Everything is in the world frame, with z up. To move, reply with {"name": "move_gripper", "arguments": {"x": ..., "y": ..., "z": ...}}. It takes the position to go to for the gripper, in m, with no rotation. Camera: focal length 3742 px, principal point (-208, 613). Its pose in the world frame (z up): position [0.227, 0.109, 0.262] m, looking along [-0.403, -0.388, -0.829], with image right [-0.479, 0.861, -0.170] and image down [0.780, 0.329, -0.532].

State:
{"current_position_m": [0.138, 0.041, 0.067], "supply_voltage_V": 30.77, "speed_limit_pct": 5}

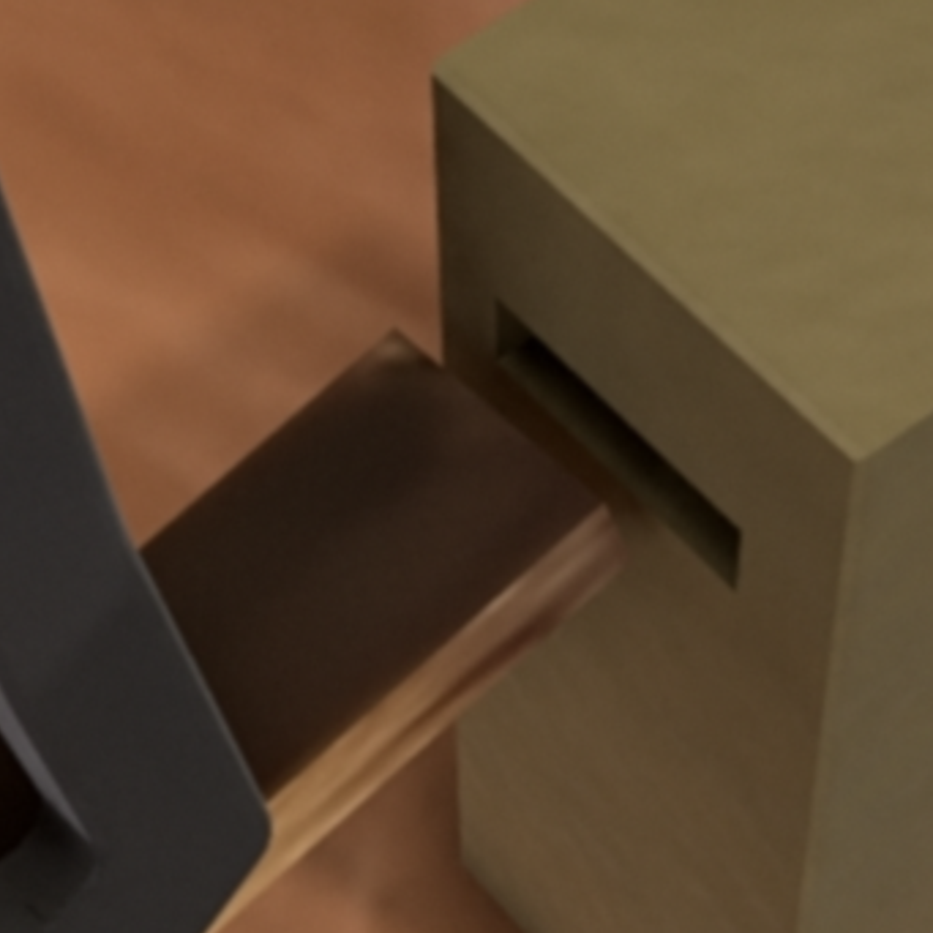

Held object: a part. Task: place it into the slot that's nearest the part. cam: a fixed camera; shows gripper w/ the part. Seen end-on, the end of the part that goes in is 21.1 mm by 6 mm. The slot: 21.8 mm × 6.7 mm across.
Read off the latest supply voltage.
30.77 V
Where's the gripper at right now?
[0.138, 0.041, 0.067]
